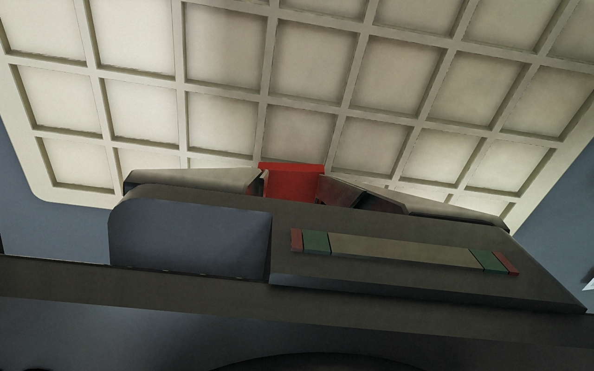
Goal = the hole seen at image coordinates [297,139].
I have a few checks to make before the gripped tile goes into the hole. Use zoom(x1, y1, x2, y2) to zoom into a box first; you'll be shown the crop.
zoom(200, 50, 380, 230)
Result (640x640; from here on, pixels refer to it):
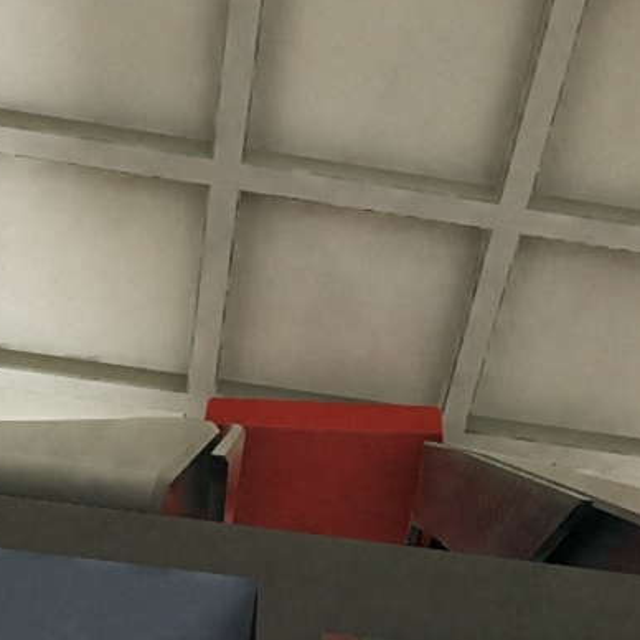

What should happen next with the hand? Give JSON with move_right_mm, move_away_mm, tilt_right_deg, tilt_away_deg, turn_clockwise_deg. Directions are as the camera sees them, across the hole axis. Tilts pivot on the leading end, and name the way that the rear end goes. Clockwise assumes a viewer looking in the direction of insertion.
{"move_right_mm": 2.1, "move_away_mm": -16.6, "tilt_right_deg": -1, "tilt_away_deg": -1, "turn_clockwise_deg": 7}

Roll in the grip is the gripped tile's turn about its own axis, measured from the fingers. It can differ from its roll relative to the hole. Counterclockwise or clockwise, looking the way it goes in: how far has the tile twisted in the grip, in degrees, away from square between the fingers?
counterclockwise, 7 degrees

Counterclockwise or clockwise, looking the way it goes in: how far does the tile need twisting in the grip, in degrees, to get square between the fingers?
clockwise, 7 degrees

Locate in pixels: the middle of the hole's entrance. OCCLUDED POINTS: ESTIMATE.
(345, 317)

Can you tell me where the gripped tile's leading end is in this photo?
(320, 488)

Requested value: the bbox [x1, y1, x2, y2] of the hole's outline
[214, 190, 491, 427]

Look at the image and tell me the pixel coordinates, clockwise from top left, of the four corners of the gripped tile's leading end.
(206, 394), (442, 404), (422, 571), (211, 563)

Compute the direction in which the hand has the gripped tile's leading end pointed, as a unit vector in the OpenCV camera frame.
[0.01, -0.66, 0.75]

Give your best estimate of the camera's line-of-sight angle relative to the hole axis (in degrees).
33°

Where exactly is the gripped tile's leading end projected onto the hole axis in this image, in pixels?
(344, 368)

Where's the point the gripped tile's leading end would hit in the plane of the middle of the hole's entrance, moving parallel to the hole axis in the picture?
(322, 435)
